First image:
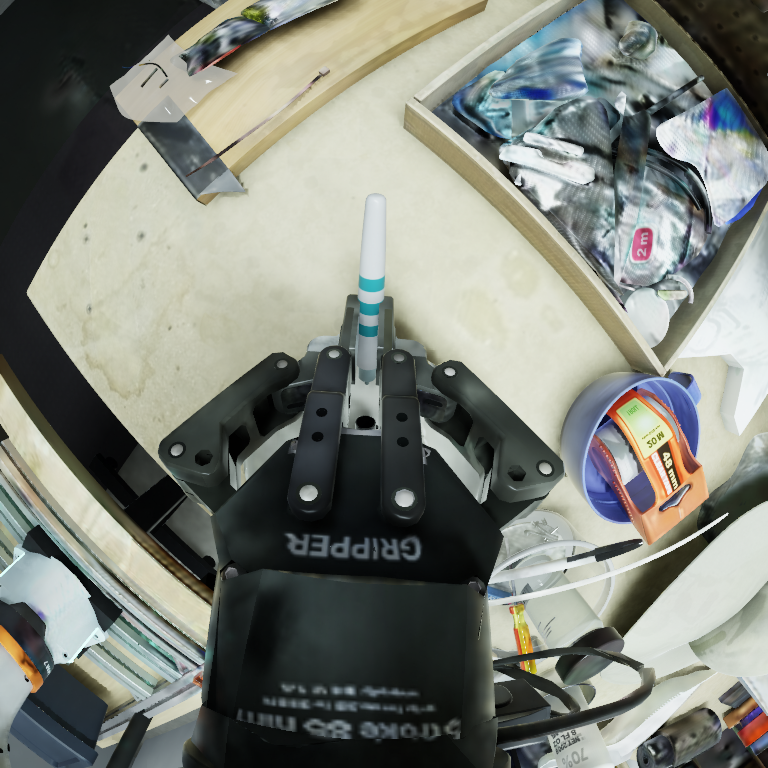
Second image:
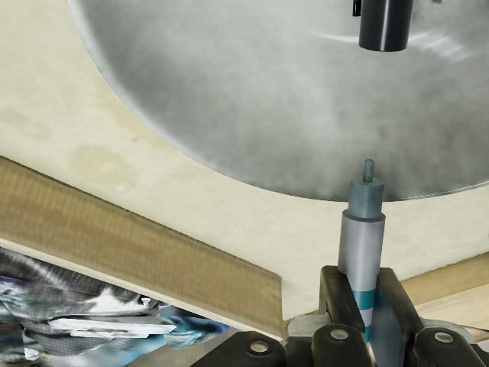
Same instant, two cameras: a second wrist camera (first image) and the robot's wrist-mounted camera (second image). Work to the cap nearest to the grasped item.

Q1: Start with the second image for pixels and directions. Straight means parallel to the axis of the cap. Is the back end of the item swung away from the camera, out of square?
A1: No
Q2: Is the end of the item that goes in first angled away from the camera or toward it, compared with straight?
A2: away
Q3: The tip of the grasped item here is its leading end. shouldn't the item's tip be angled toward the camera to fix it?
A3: yes
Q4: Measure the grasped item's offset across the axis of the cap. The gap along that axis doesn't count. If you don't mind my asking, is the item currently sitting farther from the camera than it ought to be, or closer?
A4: closer
